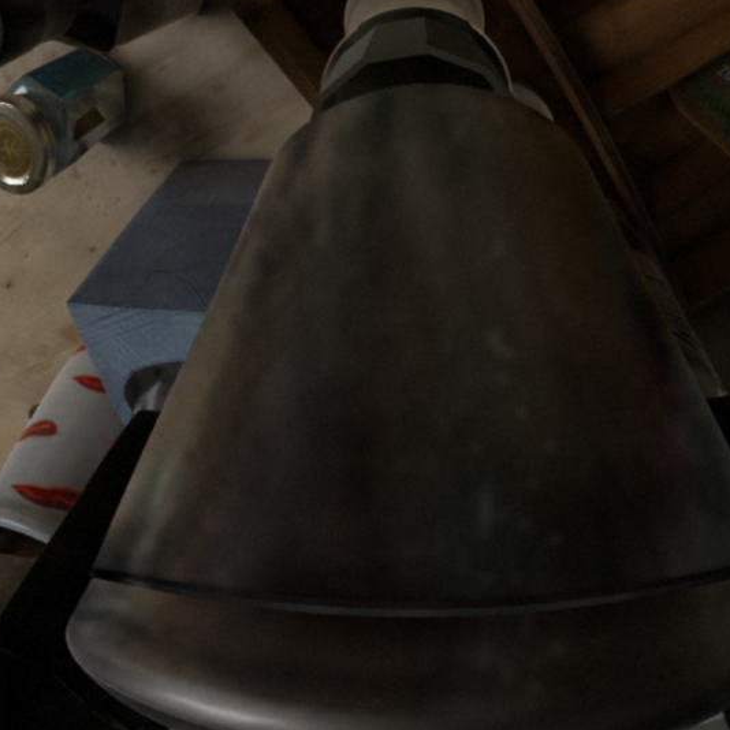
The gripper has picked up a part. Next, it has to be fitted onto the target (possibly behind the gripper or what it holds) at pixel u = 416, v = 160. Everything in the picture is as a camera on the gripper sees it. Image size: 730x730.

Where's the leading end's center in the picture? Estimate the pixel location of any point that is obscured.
(428,226)
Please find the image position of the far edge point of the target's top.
(418,256)
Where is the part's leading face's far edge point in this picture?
(429,320)
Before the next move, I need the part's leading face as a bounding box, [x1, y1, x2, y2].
[260, 80, 595, 319]
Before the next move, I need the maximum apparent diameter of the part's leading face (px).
336
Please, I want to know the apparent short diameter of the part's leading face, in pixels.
238
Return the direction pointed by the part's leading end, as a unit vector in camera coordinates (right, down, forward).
[0.02, -0.73, 0.68]
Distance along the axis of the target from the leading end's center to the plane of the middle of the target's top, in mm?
25.1 mm
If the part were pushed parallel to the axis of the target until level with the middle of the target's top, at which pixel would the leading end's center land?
(425,157)
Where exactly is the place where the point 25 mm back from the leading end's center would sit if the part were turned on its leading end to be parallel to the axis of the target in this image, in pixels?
(433,346)
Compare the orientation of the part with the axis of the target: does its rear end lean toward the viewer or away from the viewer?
away
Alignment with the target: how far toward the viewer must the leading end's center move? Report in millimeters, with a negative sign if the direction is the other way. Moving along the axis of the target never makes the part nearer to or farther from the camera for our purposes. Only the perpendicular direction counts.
-0.5
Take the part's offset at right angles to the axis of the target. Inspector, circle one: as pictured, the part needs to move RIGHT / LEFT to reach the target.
Left
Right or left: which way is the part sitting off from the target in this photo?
right
